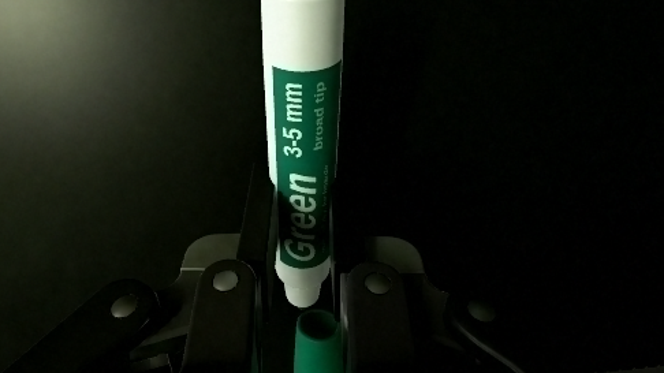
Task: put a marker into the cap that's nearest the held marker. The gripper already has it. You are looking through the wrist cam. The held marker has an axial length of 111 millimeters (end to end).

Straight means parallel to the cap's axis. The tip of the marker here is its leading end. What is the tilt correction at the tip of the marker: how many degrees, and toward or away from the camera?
18° toward the camera
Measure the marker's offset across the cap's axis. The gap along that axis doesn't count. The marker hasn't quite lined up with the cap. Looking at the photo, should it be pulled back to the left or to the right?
It should be pulled back to the right.
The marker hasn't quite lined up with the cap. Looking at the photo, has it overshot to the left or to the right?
It has overshot to the left.
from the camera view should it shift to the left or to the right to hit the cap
to the right
